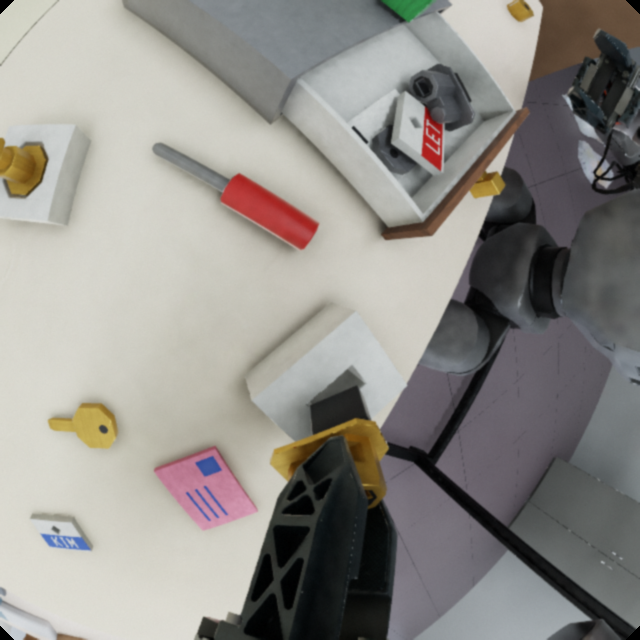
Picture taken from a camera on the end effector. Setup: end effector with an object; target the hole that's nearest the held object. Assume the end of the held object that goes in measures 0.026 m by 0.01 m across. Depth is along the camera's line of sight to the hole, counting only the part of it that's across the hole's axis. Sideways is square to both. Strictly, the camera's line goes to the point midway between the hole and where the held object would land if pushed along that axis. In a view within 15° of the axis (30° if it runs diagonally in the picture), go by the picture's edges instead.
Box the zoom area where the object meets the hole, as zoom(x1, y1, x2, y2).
zoom(280, 350, 390, 460)
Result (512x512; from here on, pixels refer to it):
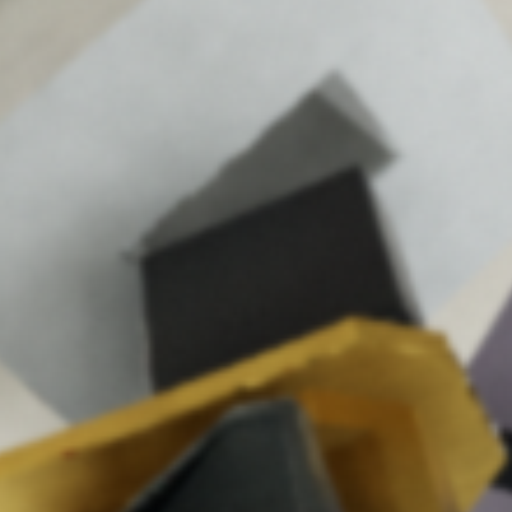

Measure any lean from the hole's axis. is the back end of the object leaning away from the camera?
yes

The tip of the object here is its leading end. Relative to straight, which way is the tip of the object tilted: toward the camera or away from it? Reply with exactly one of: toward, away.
toward

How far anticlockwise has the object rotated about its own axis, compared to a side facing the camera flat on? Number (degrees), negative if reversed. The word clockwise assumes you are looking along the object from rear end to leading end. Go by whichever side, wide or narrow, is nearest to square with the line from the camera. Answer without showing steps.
16

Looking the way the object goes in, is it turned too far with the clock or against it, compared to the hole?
With it

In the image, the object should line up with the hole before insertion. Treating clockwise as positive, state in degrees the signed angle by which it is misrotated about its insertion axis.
+9°

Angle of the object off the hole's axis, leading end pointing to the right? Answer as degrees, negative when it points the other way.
19

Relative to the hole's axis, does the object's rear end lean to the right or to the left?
left

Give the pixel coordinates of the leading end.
(264, 237)

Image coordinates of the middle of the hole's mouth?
(266, 204)

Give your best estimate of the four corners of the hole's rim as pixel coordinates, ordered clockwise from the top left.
(124, 254), (335, 69), (401, 154), (199, 331)

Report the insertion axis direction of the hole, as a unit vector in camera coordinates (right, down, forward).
[-0.32, -0.18, 0.93]

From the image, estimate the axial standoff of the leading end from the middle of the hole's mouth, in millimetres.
5.1

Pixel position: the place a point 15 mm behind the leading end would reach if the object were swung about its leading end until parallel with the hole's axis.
(321, 301)

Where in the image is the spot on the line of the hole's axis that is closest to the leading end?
(284, 222)

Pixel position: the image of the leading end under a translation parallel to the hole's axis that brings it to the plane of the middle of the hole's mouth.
(246, 218)
